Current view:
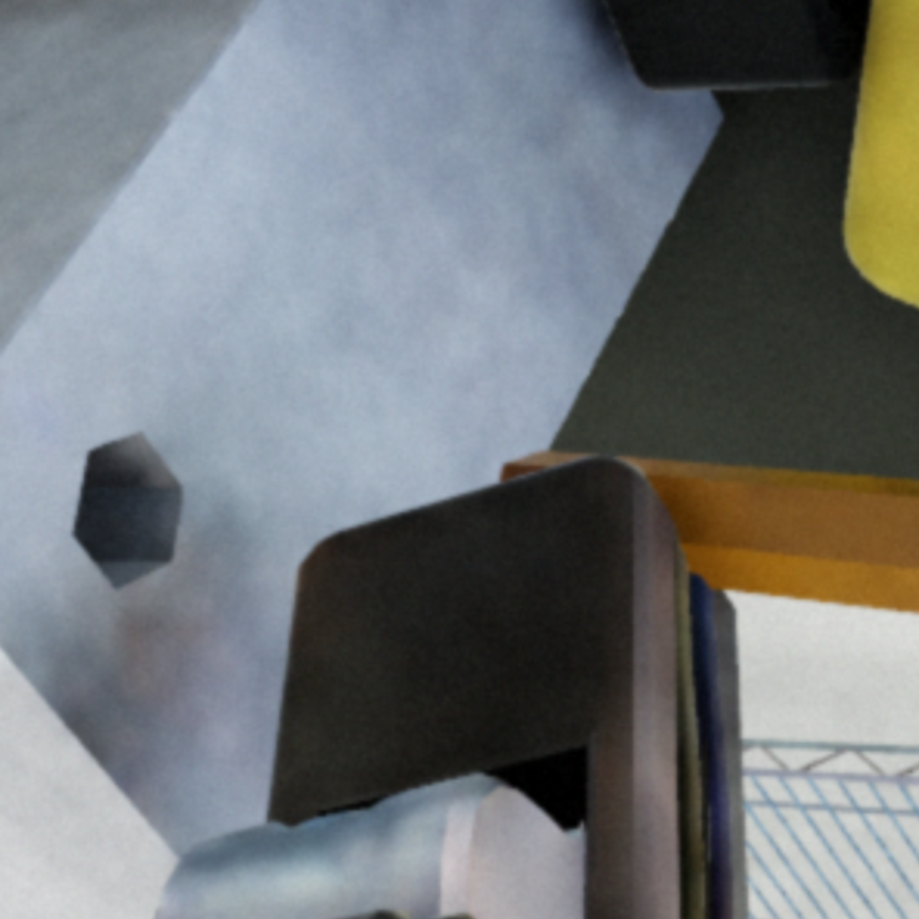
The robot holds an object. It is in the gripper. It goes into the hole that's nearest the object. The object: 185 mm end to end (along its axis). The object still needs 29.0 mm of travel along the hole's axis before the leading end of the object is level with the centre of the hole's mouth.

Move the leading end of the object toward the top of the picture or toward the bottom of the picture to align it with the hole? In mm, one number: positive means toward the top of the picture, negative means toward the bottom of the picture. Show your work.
Leading end at (520, 506), hole at (128, 510)
Gap along the axis ≈ 29.0 mm
Pushed straight in, it lands at (177, 510)
Its miss has a component of 0.7 px toward the bottom of the picture
Scale that way ≈ 14.61 px/mm
Offset = 0.7 / 14.61 = 0.0 mm
Answer: 0.0
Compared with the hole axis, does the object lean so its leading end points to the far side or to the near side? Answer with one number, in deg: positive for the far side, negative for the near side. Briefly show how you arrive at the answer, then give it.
Leading end at (520, 506)
20 mm back along its center line: (810, 535)
If it were straight, that would be at (820, 503)
The difference has a component of 8.4 px to the near side
At about 8.98 px/mm, that's 8.4 / 8.98 = 0.9 mm
Its rear end leans asin(0.9 / 20) = 3° that way, so its leading end points to the far side
Answer: 3
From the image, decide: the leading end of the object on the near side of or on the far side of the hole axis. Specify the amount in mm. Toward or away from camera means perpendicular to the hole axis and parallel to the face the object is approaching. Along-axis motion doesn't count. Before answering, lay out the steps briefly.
Leading end at (520, 506), hole at (128, 510)
Gap along the axis ≈ 29.0 mm
Pushed straight in, it lands at (177, 510)
Its miss has a component of 48.8 px to the far side
Scale that way ≈ 10.28 px/mm
Offset = 48.8 / 10.28 = 4.7 mm
Answer: Far side, 4.7 mm
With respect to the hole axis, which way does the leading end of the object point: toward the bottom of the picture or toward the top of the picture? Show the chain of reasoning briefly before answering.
Leading end at (520, 506)
20 mm back along its center line: (810, 535)
If it were straight, that would be at (820, 503)
The difference has a component of 31.7 px toward the bottom of the picture
At about 18.36 px/mm, that's 31.7 / 18.36 = 1.7 mm
Its rear end leans asin(1.7 / 20) = 5° that way, so its leading end points toward the top of the picture
Answer: Up
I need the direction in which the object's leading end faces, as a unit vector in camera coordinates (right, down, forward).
[-0.70, -0.04, 0.71]
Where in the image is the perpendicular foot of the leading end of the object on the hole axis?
(473, 506)
